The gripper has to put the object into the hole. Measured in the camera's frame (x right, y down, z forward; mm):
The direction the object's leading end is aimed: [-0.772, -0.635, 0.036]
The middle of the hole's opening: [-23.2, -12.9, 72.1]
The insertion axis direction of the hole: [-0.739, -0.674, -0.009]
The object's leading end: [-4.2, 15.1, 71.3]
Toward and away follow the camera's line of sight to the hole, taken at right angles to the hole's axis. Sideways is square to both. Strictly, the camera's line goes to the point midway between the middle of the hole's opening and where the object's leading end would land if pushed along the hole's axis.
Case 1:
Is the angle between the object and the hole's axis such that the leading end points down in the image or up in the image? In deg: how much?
down, 3°
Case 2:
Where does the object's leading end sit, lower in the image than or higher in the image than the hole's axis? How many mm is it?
lower, 8 mm
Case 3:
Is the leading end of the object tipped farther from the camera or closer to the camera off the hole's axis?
farther
